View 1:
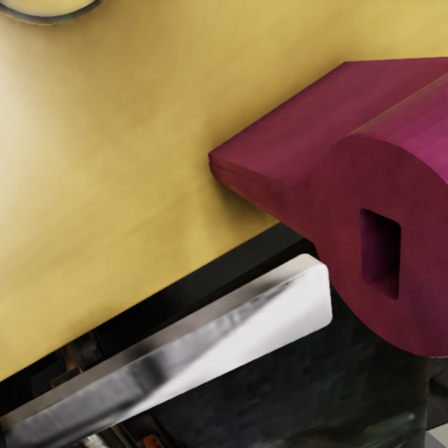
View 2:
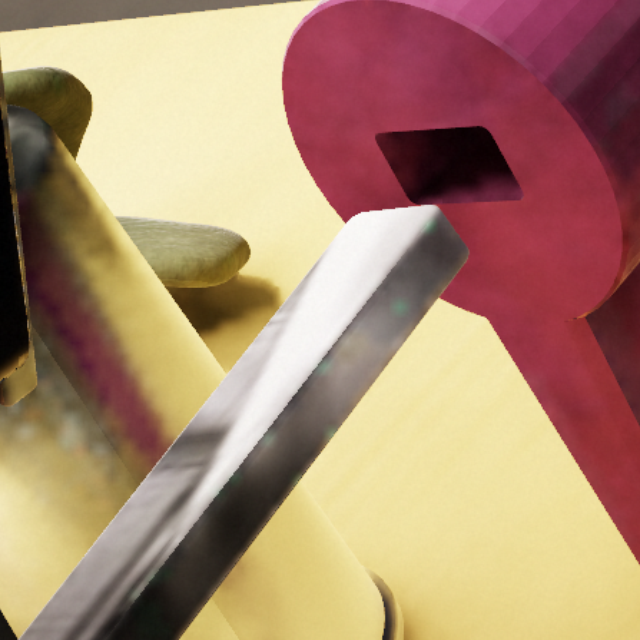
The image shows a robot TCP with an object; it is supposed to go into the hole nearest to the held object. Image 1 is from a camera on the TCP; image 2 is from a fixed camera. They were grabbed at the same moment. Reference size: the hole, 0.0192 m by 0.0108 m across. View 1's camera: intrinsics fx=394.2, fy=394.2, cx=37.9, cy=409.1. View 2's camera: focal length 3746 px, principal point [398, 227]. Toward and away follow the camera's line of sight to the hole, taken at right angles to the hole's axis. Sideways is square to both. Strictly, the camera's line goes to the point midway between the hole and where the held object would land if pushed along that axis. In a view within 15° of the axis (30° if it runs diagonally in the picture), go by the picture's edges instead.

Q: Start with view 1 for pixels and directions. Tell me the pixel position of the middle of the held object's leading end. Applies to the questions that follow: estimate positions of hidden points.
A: [324, 284]

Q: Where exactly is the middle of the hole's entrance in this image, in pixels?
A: [379, 255]

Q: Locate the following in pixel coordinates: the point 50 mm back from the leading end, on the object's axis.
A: [118, 387]

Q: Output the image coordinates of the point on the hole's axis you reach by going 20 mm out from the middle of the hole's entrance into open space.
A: [281, 306]

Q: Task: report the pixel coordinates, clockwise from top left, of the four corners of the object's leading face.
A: [307, 248], [328, 261], [339, 319], [320, 304]

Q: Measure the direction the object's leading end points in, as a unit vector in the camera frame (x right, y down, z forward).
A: [0.83, -0.43, -0.35]

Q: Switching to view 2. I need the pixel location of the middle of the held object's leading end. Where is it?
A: [415, 228]

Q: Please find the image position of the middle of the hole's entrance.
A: [448, 166]

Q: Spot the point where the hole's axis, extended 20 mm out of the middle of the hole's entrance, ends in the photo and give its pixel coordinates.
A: [353, 270]

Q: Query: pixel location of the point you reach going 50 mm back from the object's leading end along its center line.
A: [182, 527]

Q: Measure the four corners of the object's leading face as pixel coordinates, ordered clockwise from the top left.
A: [353, 210], [442, 194], [479, 245], [389, 260]

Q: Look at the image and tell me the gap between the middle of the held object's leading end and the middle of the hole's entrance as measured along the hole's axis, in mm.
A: 10.1 mm

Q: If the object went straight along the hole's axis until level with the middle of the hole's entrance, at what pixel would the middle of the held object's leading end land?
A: [463, 175]

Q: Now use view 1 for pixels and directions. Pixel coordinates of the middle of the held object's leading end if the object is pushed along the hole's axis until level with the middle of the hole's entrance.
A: [374, 258]

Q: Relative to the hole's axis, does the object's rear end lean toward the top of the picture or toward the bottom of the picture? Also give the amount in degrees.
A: up, 1°

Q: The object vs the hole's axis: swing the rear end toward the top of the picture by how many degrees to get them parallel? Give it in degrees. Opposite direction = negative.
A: -1

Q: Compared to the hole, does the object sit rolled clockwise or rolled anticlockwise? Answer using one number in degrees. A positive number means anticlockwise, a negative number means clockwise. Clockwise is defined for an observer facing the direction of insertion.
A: 5

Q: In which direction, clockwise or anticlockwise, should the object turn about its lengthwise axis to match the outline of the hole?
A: clockwise

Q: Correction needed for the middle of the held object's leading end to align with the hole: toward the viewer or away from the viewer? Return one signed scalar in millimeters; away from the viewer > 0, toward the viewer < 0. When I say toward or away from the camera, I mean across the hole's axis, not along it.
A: -2.1

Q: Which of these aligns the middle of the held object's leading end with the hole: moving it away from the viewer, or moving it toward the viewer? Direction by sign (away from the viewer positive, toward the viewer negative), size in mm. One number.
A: -2.1

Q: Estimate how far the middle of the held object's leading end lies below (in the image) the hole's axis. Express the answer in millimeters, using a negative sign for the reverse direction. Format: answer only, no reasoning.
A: 0.1

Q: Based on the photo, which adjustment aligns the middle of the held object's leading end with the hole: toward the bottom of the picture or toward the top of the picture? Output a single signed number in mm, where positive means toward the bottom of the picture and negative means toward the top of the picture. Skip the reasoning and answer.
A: -0.1

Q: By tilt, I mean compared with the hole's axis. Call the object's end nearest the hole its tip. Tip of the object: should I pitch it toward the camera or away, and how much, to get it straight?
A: Away, 3°

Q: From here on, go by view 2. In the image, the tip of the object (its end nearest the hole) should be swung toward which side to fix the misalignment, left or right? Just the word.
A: right

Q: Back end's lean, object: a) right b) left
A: a
